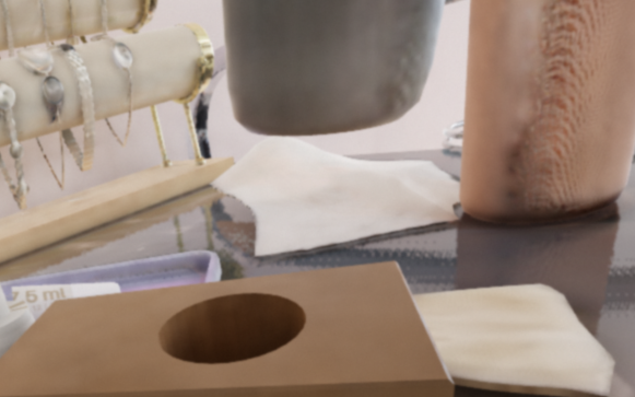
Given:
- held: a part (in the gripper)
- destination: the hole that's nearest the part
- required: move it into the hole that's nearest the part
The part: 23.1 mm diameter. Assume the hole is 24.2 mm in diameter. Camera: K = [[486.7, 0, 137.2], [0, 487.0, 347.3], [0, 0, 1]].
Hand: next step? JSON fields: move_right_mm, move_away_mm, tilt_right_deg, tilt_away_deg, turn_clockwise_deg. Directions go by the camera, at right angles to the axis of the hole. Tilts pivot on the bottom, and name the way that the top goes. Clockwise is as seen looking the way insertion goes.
{"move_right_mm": -15.5, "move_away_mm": 3.8, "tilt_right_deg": -7, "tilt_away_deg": 3, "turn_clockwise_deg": 0}
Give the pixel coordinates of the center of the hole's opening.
[229, 324]
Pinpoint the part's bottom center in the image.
[320, 120]
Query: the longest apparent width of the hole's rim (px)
149 px
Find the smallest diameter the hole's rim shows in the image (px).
67 px
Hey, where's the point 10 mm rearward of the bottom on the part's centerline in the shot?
[326, 24]
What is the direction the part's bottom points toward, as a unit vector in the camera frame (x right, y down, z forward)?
[0.13, 0.84, 0.53]
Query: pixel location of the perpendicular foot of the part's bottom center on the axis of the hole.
[199, 144]
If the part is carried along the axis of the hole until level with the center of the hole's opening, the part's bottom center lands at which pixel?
[332, 323]
